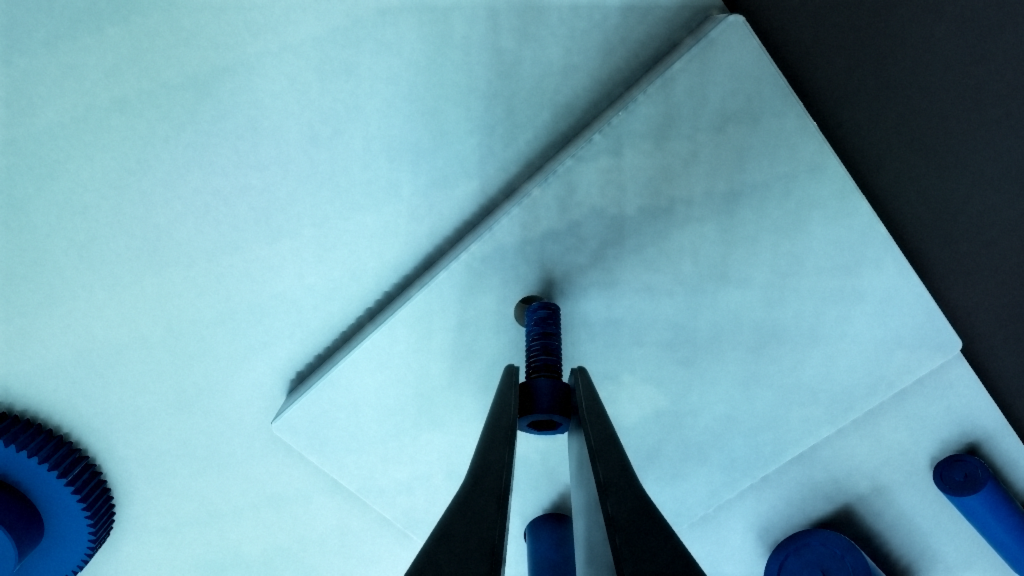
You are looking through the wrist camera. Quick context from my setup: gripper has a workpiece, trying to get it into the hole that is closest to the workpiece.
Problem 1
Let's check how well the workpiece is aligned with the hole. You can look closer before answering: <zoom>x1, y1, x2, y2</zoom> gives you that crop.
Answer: <zoom>450, 260, 680, 490</zoom>
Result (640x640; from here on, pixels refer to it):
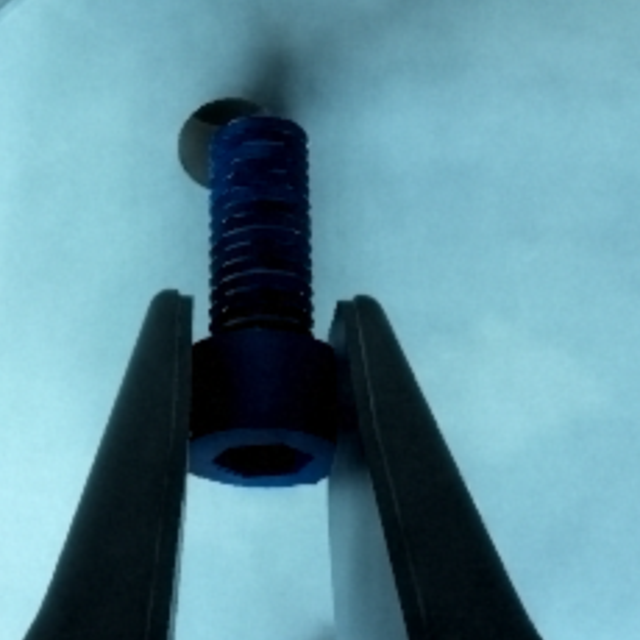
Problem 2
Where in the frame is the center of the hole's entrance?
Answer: (230, 146)
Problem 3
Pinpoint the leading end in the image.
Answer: (258, 138)
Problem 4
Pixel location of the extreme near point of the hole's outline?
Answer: (223, 99)
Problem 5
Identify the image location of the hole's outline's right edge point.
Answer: (281, 139)
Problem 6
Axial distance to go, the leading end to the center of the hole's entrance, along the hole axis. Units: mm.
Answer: 4.2 mm
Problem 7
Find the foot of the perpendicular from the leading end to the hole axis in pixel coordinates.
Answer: (232, 167)
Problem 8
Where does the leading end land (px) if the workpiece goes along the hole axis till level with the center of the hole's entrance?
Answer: (255, 117)
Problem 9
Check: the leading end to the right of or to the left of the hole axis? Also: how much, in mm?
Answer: 2.6 mm right
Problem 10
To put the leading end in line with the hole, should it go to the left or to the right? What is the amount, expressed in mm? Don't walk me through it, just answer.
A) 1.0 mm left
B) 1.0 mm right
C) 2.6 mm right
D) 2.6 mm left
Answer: D
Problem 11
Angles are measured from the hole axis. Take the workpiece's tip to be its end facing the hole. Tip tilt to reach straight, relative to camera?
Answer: 32.7° away from the camera.
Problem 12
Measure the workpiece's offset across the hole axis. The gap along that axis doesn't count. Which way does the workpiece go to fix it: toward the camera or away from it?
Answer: Away from the camera, 2.5 mm.
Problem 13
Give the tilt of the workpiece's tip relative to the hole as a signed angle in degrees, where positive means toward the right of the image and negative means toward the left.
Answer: +6.5°
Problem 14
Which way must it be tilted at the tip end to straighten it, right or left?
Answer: left
